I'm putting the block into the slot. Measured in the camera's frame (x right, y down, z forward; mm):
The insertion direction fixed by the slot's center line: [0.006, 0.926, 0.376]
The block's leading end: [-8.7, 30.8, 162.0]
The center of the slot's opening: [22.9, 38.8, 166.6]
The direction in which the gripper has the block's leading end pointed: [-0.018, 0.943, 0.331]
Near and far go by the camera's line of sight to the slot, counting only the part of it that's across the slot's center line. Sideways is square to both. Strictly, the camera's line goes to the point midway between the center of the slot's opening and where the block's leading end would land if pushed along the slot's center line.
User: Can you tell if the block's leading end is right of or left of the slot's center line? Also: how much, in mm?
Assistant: 31.5 mm left

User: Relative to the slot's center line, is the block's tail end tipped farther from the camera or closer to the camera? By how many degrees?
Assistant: 3° farther

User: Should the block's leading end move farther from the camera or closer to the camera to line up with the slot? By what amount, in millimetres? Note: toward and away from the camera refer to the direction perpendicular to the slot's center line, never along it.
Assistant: 2.8 mm farther

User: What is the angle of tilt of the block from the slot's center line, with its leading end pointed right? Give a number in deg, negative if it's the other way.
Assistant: -1
